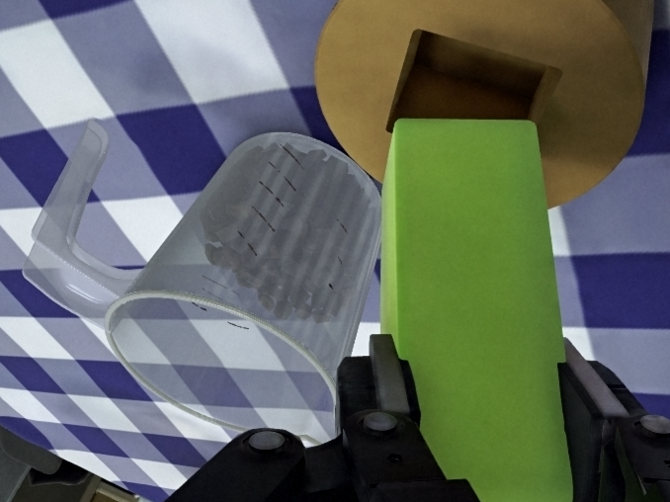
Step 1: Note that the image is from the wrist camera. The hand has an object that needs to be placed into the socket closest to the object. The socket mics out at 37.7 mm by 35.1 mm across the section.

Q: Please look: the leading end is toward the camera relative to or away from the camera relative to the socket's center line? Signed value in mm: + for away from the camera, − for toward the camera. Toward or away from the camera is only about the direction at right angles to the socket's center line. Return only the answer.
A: 0

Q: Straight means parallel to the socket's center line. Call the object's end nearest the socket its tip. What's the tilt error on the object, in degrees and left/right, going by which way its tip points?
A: 18° left

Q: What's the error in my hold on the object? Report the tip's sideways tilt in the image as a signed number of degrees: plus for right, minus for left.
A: -18°

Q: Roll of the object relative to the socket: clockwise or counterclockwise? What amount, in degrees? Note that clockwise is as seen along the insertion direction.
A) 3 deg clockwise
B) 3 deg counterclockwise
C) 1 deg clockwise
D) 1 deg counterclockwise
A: B

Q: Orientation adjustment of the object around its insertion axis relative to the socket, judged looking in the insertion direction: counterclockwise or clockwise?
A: clockwise

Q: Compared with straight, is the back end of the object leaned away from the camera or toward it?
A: Away from the camera

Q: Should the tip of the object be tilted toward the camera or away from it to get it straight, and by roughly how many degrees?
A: Away from the camera, 14°

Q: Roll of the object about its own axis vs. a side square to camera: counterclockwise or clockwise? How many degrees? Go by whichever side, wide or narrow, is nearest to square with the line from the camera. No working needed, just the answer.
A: Clockwise, 12 deg

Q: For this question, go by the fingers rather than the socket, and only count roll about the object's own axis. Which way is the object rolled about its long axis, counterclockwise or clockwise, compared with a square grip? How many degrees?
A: 0 deg

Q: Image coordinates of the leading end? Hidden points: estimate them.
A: [453, 150]

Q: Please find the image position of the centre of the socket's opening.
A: [467, 103]

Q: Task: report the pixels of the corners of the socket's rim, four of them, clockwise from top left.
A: [411, 25], [564, 70], [516, 172], [385, 131]

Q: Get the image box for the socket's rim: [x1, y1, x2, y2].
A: [385, 25, 564, 172]

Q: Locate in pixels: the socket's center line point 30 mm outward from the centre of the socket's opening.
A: [441, 182]

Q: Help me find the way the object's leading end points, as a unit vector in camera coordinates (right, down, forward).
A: [0.02, -0.91, 0.42]

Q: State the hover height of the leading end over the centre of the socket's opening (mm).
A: 18 mm

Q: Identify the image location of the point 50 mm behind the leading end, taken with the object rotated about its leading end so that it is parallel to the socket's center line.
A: [401, 309]

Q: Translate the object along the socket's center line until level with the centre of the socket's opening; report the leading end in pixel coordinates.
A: [468, 104]
